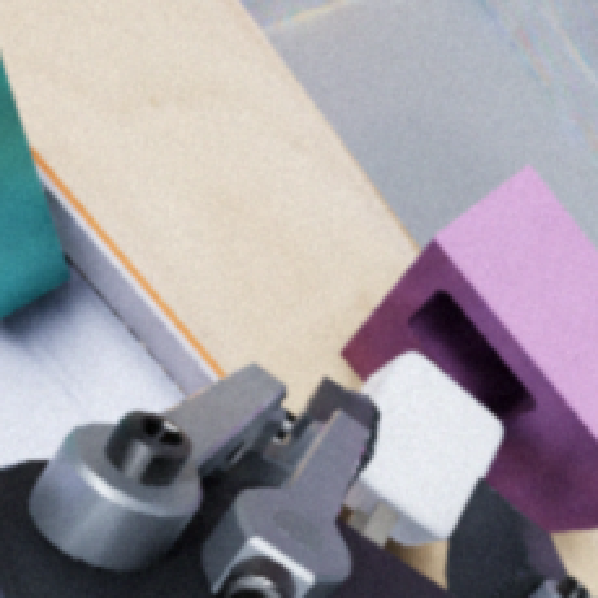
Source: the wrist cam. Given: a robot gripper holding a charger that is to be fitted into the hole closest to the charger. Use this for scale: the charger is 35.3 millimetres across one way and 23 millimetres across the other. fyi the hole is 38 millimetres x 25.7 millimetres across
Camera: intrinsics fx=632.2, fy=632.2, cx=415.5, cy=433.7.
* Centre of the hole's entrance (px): (469, 362)
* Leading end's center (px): (441, 395)
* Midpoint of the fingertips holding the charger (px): (412, 443)
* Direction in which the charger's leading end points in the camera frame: [0.43, -0.77, 0.47]
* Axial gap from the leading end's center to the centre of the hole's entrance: 7.0 mm
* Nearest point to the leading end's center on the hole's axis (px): (451, 378)
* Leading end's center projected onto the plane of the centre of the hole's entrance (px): (457, 380)
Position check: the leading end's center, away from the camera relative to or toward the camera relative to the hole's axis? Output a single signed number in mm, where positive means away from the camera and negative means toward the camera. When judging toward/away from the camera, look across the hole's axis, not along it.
10.8
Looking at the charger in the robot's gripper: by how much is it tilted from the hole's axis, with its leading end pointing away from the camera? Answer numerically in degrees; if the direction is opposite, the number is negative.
6
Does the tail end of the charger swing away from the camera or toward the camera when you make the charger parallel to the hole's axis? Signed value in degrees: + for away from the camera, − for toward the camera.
6
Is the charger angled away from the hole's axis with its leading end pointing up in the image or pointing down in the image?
Up
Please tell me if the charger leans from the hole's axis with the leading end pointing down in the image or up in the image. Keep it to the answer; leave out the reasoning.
Up
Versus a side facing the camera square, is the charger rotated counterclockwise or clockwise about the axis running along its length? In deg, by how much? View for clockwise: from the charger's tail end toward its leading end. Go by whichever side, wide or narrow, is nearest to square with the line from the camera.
Clockwise, 20 deg
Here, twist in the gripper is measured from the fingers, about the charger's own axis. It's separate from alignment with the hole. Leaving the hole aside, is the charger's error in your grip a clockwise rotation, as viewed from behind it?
Yes
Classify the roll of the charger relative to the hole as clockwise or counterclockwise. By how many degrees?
Clockwise, 5 deg
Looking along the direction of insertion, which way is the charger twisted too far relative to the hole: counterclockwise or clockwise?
clockwise
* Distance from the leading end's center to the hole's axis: 10.9 mm
